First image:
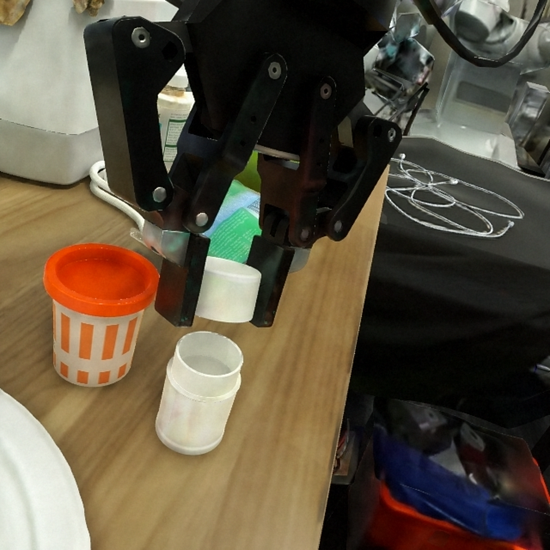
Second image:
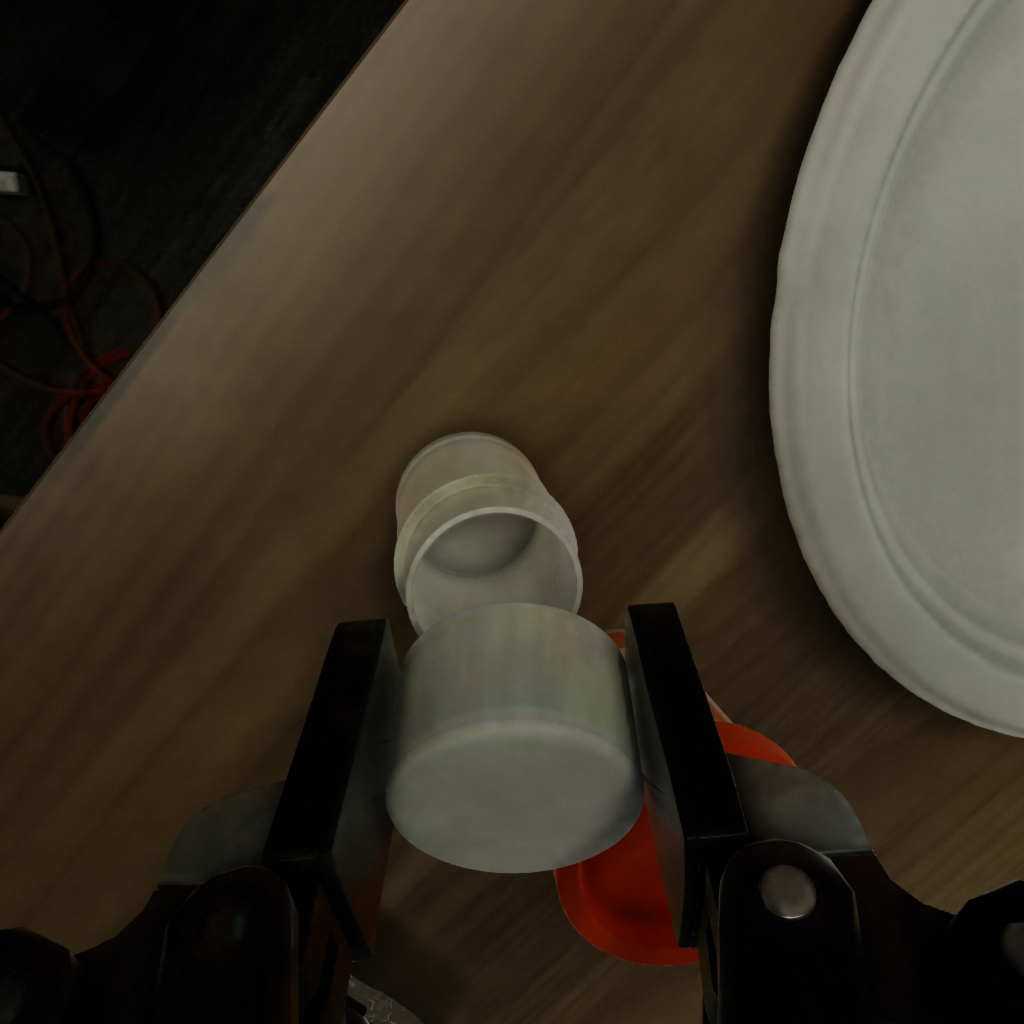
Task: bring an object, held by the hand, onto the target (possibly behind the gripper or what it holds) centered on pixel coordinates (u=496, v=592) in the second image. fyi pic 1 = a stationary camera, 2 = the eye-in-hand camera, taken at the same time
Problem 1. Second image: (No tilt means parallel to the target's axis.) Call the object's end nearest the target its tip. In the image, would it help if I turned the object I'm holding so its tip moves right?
No

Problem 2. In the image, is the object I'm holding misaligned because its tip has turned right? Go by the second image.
Yes

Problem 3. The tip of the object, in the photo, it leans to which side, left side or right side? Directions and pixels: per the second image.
right

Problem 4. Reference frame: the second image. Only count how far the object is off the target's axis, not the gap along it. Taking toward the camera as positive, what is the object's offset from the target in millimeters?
-5.3 mm

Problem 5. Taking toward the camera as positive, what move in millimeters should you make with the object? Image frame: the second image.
5.3 mm

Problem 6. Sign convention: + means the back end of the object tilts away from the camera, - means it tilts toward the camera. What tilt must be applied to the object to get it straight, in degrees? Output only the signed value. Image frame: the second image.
-16

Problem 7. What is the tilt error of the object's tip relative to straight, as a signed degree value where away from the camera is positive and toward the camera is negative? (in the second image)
-16°

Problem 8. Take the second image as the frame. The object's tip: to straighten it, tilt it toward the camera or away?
Away, by 16°.

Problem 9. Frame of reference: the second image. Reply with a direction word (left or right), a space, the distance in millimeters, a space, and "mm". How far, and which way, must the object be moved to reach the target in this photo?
right 1.6 mm

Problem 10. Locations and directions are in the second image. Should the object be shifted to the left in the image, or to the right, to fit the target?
It should be shifted to the right.
